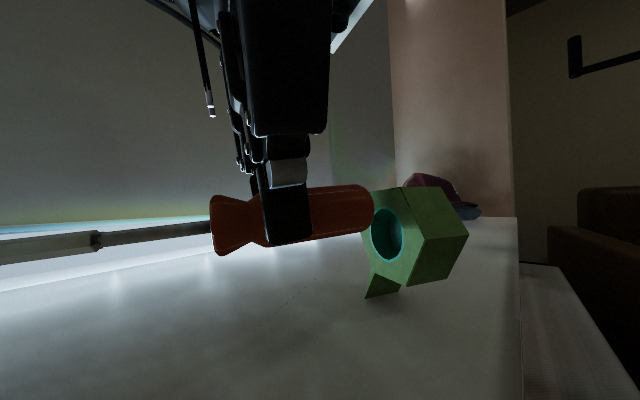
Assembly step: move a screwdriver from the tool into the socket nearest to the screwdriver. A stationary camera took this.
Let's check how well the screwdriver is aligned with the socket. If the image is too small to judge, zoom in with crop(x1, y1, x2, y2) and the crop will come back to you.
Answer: crop(100, 20, 440, 360)
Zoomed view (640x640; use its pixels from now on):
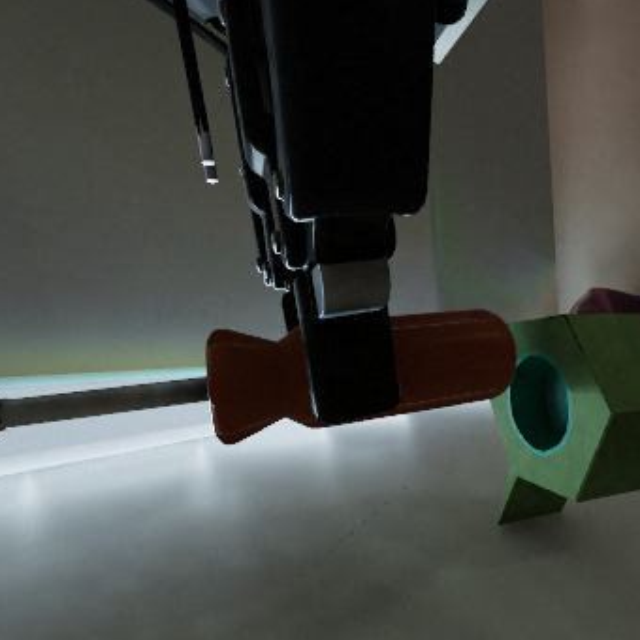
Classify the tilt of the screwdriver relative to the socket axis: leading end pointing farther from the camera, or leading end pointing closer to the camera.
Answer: farther
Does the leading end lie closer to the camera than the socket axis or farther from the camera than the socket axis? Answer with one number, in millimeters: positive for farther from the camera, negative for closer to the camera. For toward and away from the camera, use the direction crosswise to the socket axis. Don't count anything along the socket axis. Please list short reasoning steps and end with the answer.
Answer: Leading end at [495, 352], socket at [536, 402]
Gap along the axis ≈ 11.6 mm
Pushed straight in, it lands at [524, 351]
Its miss has a component of 6.4 px farther from the camera
Scale that way ≈ 1.75 px/mm
Offset = 6.4 / 1.75 = 3.7 mm
So: 3.7
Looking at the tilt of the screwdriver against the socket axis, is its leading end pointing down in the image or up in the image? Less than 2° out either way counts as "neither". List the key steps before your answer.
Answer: Leading end at [495, 352]
50 mm back along its center line: [353, 370]
If it were straight, that would be at [350, 358]
The difference has a component of 12.1 px down in the image
At about 3.35 px/mm, that's 12.1 / 3.35 = 3.6 mm
Its back end leans asin(3.6 / 50) = 4° that way, so its leading end points up in the image
So: up
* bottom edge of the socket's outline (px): [540, 450]
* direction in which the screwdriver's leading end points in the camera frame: [0.92, -0.09, 0.38]
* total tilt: 4°
